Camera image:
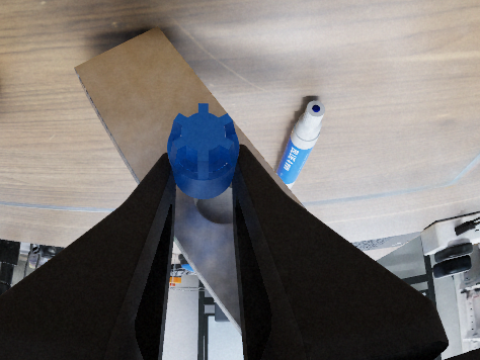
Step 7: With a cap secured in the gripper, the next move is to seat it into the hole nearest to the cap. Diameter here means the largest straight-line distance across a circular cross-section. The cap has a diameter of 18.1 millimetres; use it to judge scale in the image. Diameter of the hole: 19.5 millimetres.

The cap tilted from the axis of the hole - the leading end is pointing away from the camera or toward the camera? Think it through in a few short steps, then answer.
If it were straight, the cap would be seen about 22° from end-on
It's seen about 19° from end-on
Its back end leans 22 - 19 = 3° toward the camera, so its leading end points away from the camera
Answer: away
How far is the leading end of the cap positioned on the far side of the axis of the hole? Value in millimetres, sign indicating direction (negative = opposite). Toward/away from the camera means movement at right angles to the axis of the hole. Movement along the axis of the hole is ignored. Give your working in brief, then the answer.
Leading end at (203, 170), hole at (222, 196)
Gap along the axis ≈ 19.8 mm
Pushed straight in, it lands at (204, 192)
Its miss has a component of 4.0 px away from the camera
Scale that way ≈ 2.76 px/mm
Offset = 4.0 / 2.76 = 1.4 mm
Answer: +1.4
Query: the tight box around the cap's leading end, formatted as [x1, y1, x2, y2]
[173, 143, 233, 199]
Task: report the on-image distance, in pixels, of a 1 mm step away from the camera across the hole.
2.8
